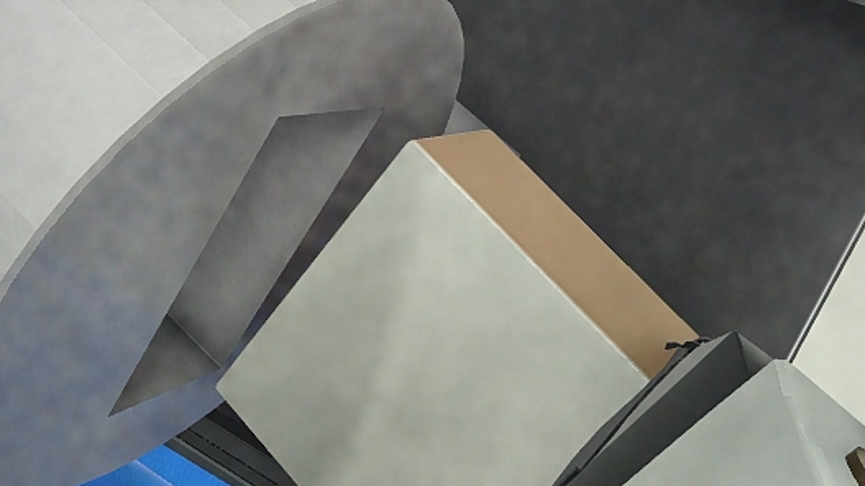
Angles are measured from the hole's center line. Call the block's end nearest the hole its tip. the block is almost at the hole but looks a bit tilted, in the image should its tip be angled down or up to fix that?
its tip should be angled down.
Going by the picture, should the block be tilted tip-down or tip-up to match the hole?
tip-down
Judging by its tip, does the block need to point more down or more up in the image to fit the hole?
down
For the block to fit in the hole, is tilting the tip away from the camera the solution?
Yes
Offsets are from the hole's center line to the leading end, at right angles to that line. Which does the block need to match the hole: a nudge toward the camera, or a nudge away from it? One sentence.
It needs a nudge toward the camera.
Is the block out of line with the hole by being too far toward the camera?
No
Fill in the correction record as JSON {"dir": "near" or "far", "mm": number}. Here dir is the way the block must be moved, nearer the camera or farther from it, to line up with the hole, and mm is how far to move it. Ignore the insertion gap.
{"dir": "near", "mm": 8}
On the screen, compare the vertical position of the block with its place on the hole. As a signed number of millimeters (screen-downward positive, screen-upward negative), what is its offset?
-13 mm
